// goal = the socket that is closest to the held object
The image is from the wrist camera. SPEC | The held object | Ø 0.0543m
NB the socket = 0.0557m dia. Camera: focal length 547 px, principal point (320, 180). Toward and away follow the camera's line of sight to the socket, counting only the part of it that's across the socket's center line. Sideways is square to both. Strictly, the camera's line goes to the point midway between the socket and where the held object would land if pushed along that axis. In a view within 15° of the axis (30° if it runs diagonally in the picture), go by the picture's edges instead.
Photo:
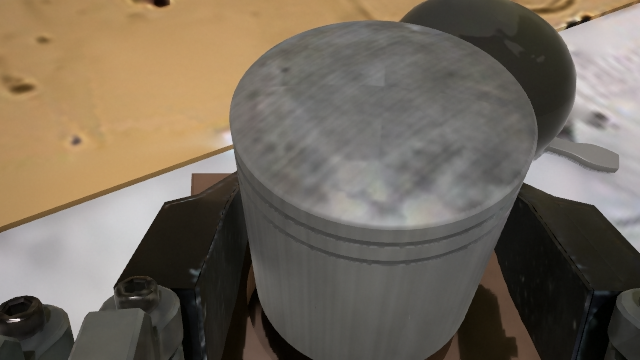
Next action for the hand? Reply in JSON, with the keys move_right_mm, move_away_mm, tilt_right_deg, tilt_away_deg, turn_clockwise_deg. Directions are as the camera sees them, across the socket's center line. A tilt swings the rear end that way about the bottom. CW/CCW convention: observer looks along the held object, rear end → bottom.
{"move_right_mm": 0.2, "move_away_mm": -2.8, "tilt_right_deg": 9, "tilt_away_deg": -2, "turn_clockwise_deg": 0}
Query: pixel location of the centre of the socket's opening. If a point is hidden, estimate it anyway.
(353, 290)
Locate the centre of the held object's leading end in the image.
(362, 267)
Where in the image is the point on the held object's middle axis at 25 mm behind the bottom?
(370, 205)
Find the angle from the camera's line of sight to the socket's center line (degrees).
26°
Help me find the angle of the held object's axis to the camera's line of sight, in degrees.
32°
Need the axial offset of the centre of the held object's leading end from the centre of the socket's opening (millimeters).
8 mm
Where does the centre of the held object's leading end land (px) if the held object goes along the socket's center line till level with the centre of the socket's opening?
(356, 281)
